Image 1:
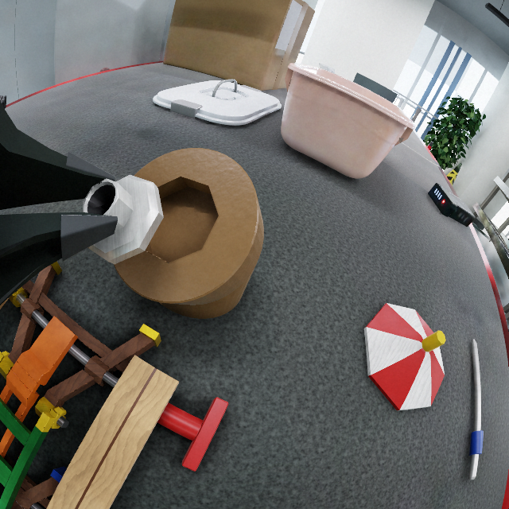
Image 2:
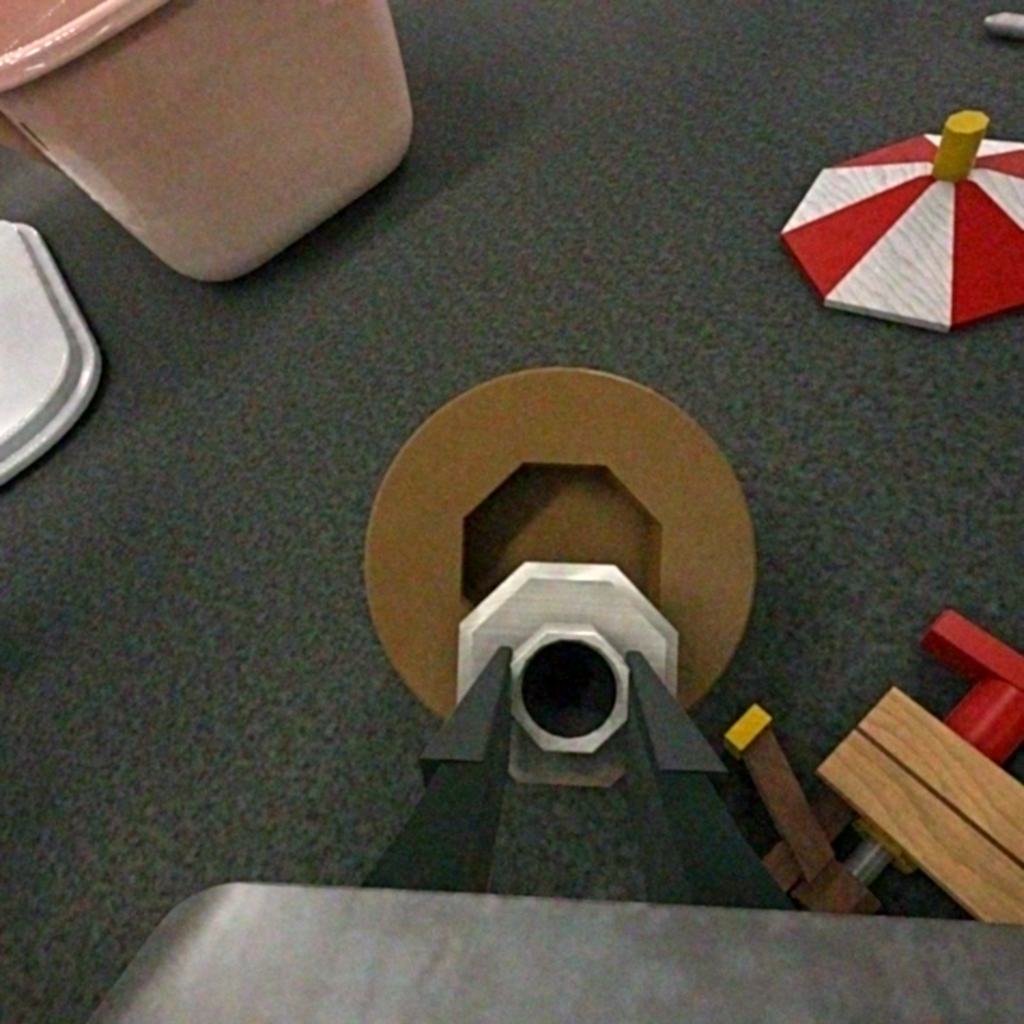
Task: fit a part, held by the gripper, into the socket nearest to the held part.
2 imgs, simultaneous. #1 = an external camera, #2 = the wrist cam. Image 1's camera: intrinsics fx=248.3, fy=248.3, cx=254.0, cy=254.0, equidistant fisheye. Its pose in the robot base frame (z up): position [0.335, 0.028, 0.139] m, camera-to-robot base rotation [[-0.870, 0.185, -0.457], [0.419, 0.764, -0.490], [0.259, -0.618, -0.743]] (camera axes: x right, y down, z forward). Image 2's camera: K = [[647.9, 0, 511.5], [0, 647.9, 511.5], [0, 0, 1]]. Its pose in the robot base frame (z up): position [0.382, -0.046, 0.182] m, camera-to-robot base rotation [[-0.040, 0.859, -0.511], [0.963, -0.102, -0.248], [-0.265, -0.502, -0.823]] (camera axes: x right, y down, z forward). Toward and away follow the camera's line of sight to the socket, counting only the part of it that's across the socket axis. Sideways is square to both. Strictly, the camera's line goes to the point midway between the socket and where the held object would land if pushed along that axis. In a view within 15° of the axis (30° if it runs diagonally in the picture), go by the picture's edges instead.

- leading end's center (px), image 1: (124, 219)
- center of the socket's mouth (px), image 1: (174, 217)
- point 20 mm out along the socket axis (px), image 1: (158, 203)
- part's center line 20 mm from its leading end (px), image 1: (102, 202)
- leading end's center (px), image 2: (565, 668)
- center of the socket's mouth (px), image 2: (561, 563)
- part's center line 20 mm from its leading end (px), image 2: (568, 688)
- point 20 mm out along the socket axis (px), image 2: (569, 569)
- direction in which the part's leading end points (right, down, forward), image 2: [0.05, 0.05, 1.00]
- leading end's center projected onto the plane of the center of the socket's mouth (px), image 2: (557, 649)
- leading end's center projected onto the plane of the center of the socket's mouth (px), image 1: (143, 230)
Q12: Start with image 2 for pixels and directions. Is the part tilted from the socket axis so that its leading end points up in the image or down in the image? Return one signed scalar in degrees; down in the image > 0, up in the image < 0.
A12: 2
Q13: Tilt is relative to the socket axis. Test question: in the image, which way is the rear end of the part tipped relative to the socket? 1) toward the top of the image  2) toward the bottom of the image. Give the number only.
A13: 1
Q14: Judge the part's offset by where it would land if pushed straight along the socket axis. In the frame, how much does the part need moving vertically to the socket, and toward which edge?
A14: 22 mm, toward the top edge
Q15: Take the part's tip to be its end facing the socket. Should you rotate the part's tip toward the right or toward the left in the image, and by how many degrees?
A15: Toward the left, 4°
